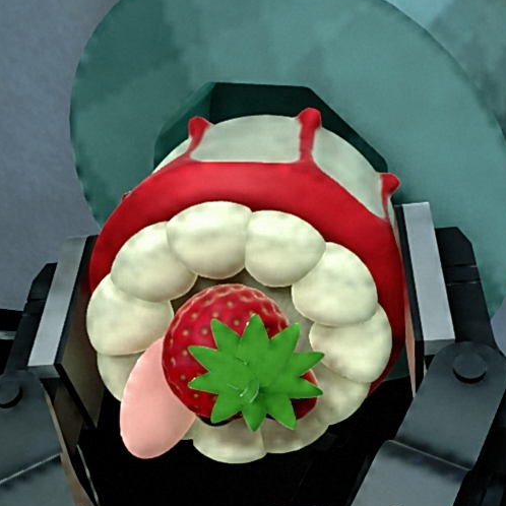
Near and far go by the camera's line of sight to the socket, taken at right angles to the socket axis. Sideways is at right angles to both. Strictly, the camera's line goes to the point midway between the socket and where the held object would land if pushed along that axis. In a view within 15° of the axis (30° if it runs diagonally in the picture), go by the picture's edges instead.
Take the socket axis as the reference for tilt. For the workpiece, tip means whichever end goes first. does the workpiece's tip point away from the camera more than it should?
yes
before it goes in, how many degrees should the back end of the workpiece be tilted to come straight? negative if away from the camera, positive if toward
-19°
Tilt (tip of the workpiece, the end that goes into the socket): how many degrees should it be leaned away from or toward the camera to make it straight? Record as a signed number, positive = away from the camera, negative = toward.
-19°
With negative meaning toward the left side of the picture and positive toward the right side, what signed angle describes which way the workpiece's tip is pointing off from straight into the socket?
-11°
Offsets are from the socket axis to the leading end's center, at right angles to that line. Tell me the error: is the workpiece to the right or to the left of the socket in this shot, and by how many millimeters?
To the right, 5.1 millimeters
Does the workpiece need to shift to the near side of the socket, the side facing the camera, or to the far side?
far
